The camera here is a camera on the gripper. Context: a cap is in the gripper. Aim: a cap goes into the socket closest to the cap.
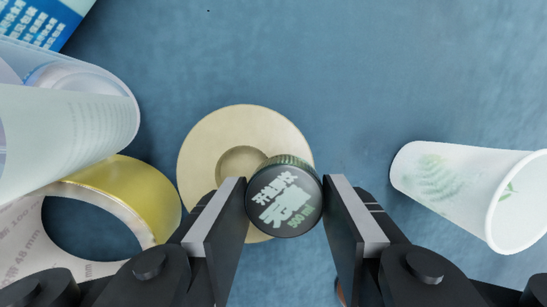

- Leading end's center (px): (285, 187)
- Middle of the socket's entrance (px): (243, 175)
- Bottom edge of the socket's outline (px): (244, 204)
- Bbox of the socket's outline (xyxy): [214, 145, 273, 204]
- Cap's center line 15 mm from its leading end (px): (285, 203)
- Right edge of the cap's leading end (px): (320, 188)
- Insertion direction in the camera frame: [0.06, -0.05, 1.00]
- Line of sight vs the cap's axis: 22 degrees
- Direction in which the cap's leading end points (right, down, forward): [0.07, -0.21, 0.98]
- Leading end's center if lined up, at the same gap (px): (235, 181)
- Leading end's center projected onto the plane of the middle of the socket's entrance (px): (285, 179)

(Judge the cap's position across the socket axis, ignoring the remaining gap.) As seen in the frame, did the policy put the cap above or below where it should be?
Below

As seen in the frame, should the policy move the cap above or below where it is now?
Above

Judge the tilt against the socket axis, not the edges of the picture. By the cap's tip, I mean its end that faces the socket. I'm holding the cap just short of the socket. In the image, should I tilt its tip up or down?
Down

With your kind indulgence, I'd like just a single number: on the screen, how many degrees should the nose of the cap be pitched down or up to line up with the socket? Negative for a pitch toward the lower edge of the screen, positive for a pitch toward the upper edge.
-9°
